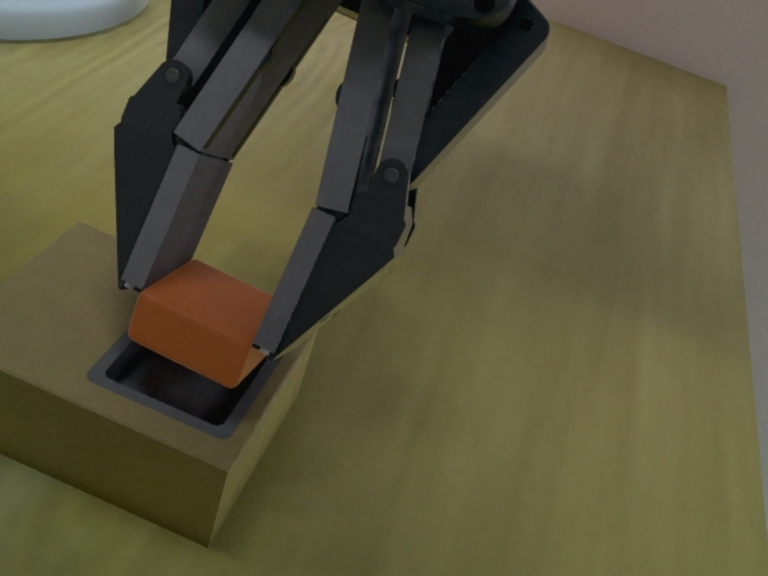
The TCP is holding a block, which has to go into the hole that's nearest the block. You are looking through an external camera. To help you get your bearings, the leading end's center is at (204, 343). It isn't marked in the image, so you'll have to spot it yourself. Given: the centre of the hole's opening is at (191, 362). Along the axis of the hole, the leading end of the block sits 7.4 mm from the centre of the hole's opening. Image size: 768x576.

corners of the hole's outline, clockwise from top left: (165, 304), (272, 350), (220, 428), (101, 375)
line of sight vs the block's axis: 60°
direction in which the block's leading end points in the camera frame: [-0.36, 0.85, 0.38]
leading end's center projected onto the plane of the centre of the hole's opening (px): (199, 363)
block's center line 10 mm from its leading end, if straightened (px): (210, 315)
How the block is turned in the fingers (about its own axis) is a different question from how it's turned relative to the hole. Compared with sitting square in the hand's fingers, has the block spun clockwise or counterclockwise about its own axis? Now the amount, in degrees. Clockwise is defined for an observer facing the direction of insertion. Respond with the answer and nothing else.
0°
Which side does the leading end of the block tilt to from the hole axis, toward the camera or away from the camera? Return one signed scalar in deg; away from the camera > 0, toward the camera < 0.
-13
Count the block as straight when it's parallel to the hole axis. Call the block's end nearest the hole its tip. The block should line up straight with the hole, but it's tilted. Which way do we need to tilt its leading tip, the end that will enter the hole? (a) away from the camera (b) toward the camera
a
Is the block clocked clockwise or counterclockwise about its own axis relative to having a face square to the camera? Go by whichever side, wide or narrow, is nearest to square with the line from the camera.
clockwise
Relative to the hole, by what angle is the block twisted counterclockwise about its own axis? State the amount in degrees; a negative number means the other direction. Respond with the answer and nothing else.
-2
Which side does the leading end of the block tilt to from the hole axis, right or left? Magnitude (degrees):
left, 6°
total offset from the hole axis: 2.3 mm
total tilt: 14°
